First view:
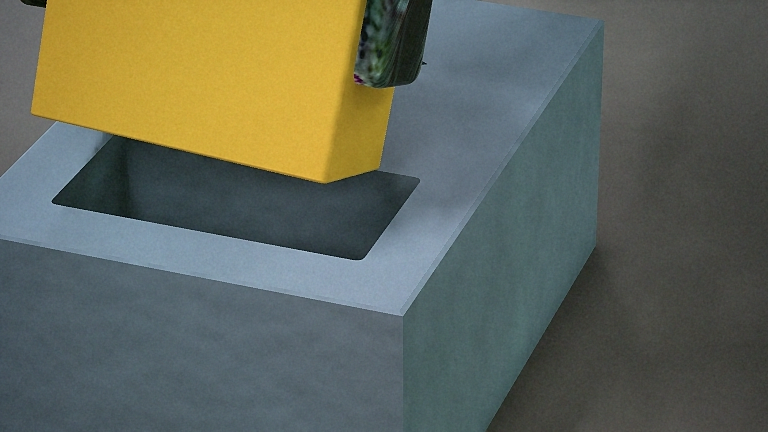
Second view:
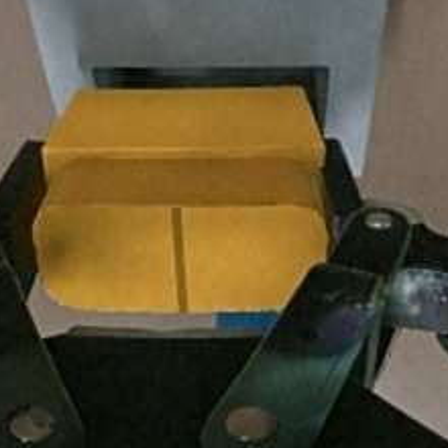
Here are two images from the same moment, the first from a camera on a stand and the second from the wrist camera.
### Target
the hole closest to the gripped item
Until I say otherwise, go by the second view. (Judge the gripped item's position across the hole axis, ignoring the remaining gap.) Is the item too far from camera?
Yes

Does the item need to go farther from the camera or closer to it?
Closer to the camera, by 1.8 mm.

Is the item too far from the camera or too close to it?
Too far from the camera, by 1.8 mm.

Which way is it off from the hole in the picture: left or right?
Left

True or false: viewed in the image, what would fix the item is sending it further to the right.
True

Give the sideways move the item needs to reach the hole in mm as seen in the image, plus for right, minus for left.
+5.4 mm

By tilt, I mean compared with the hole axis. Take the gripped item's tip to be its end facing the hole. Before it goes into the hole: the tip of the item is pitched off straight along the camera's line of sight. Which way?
Away from the lens
